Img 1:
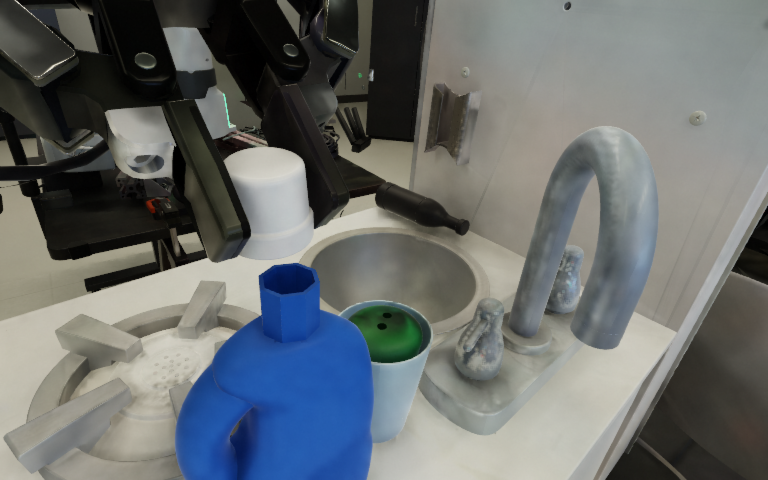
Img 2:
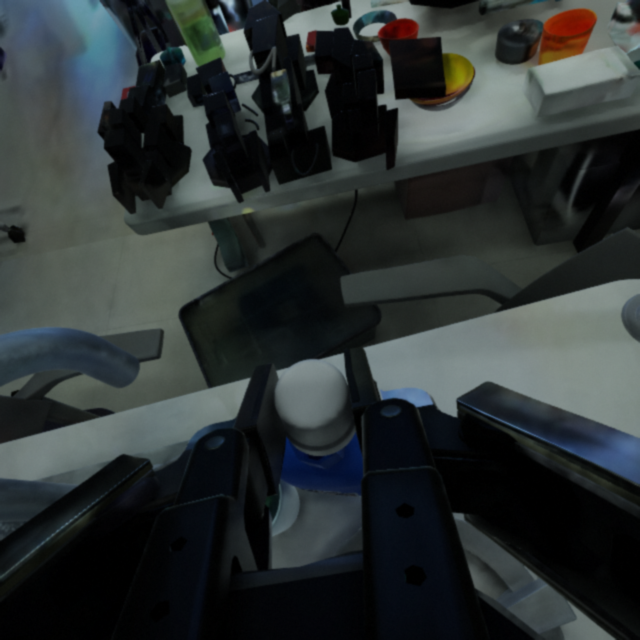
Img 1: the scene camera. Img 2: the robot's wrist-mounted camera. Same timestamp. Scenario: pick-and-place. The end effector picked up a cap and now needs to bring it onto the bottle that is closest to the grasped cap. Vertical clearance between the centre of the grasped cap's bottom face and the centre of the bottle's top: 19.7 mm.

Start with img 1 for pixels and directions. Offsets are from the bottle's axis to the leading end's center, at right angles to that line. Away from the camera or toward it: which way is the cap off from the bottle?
toward

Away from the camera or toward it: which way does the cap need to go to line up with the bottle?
away

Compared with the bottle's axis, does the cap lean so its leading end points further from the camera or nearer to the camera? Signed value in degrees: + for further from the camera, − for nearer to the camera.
6

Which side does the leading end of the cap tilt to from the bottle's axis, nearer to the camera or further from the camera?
further

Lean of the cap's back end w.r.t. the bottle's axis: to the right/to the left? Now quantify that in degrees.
1° left
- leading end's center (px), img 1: (270, 233)
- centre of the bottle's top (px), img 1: (288, 278)
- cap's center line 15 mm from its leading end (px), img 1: (265, 188)
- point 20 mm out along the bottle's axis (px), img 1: (286, 224)
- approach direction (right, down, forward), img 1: [-0.08, 0.87, 0.48]
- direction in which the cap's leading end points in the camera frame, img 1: [-0.08, 0.81, 0.58]
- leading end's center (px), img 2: (320, 416)
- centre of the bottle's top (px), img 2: (314, 436)
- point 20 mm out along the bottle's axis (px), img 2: (302, 426)
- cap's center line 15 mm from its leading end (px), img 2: (314, 401)
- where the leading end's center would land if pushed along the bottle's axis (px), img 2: (330, 427)
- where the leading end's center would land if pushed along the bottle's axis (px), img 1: (273, 288)

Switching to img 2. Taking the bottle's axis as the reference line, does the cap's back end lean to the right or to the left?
right

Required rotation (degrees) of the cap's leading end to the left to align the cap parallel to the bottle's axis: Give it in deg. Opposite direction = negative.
-3

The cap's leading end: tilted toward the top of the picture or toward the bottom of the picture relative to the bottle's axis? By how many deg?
6° down

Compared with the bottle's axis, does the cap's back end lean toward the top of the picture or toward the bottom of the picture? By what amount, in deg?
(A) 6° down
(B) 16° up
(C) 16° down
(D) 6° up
D
